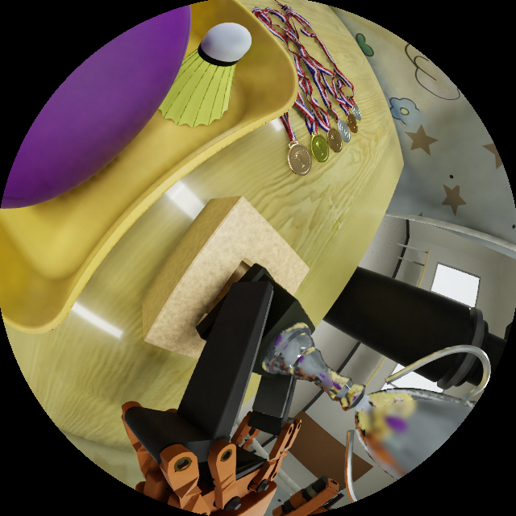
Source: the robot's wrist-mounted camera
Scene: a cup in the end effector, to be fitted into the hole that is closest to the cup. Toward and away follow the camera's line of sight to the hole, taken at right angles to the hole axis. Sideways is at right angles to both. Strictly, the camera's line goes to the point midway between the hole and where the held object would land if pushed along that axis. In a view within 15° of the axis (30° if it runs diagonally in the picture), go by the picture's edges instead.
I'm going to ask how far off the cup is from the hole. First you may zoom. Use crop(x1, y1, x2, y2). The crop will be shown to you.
crop(120, 196, 440, 516)
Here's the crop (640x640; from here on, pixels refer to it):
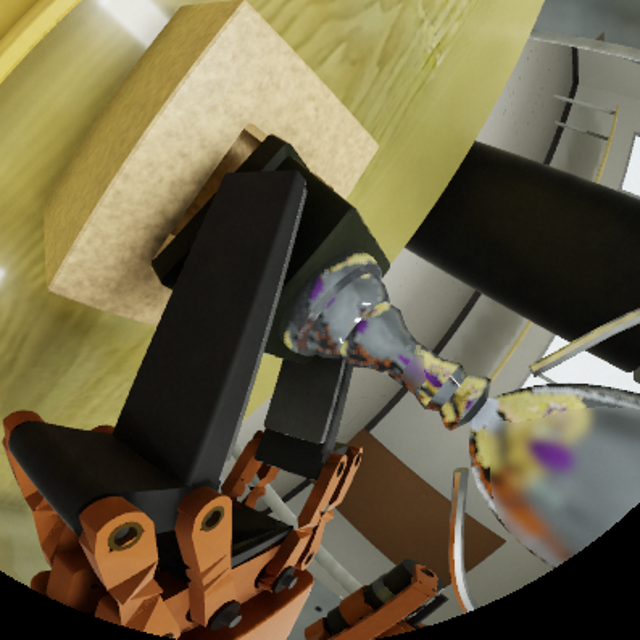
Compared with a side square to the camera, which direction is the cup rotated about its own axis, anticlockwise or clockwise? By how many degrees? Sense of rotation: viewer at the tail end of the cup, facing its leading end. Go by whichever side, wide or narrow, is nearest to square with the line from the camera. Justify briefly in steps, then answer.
Across its leading end, its midline runs from (199, 293) to (305, 176)
Square to the camera, that would run from (197, 292) to (306, 177)
So it's rolled about 2° anticlockwise
Answer: anticlockwise, 2°
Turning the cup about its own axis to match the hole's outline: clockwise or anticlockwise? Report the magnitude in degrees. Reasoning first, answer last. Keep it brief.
Across its leading end, its midline runs from (199, 293) to (305, 176)
Matched to the hole, that would run from (208, 297) to (298, 169)
So it's rolled about 10° clockwise
Answer: anticlockwise, 10°
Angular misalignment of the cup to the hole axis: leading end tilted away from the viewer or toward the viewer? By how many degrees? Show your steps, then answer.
If it were straight, the cup would be seen about 44° from end-on
It's seen about 49° from end-on
Its tail end leans 49 - 44 = 5° away from the viewer, so its leading end points toward the viewer
Answer: toward, 5°
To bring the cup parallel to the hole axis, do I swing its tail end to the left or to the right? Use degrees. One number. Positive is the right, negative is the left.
-2
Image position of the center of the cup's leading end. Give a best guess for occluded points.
(252, 235)
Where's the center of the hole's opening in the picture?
(252, 225)
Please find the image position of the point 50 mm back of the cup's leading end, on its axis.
(371, 335)
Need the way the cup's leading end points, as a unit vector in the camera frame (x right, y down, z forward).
[-0.60, -0.30, 0.74]
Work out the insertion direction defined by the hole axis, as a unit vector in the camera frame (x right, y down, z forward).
[-0.54, -0.26, 0.80]
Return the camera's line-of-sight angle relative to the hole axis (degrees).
43°
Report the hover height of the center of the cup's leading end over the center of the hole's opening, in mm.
3.8 mm
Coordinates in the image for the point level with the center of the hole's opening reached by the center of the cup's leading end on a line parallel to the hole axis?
(246, 230)
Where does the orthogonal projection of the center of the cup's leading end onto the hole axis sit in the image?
(257, 230)
